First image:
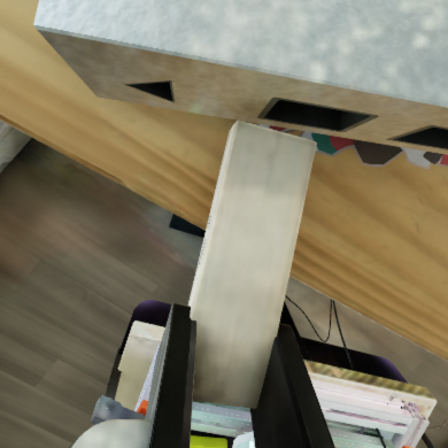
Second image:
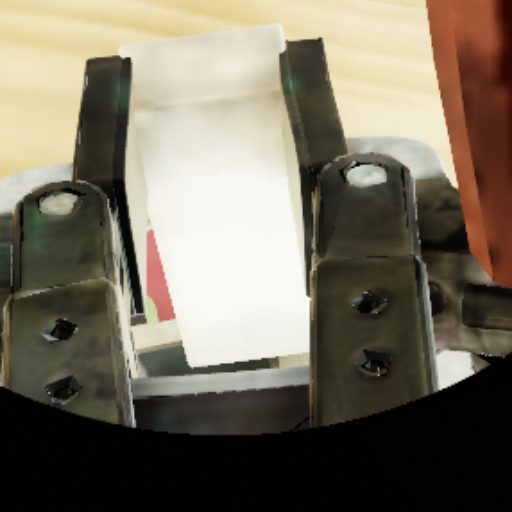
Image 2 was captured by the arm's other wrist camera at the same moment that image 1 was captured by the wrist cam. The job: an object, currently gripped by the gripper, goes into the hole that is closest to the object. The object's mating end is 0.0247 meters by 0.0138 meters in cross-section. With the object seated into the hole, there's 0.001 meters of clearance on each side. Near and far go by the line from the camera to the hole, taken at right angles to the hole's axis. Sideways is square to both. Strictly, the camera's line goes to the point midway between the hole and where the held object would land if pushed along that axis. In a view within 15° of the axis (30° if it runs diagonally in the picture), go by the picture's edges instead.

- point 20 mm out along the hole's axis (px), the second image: (180, 331)

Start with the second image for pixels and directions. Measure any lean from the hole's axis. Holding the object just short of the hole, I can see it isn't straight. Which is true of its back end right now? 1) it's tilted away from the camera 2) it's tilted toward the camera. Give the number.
1

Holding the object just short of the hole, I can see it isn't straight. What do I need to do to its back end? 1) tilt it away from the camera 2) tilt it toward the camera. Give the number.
2
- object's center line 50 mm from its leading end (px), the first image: (234, 297)
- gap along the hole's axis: 6.0 mm

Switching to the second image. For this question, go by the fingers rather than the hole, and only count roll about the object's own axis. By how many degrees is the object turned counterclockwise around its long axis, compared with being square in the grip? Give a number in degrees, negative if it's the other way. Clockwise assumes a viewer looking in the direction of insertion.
2
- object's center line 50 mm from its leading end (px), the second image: (221, 172)
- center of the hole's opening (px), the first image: (313, 117)
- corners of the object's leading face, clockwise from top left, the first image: (236, 118), (318, 141), (298, 147), (229, 129)

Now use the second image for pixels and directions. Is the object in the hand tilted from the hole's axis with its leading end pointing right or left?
left

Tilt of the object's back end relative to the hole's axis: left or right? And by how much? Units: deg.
right, 6°
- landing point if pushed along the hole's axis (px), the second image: (254, 344)
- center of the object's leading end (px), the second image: (249, 330)
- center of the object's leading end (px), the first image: (271, 134)
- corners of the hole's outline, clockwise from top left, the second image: (135, 354), (264, 328), (274, 399), (142, 425)
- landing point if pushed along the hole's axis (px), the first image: (273, 116)

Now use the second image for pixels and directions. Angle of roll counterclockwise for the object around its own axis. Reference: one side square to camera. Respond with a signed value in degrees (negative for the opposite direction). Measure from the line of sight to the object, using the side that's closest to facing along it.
-3

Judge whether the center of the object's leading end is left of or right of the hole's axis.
right

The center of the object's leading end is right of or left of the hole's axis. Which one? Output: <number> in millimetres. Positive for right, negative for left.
11.9
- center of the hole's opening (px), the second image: (203, 376)

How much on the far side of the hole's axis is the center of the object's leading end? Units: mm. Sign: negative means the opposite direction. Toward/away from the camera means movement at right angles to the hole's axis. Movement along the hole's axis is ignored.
1.9

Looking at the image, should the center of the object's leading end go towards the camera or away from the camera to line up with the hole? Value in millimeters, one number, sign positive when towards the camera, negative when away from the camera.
1.9
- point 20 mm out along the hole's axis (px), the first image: (307, 183)

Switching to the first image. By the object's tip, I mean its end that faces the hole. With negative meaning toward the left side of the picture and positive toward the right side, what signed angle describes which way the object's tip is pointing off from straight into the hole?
+7°

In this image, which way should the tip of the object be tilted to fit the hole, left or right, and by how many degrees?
Left, 7 degrees

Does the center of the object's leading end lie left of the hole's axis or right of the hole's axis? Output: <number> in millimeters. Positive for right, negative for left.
-12.0

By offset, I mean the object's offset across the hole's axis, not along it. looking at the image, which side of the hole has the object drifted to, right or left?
left
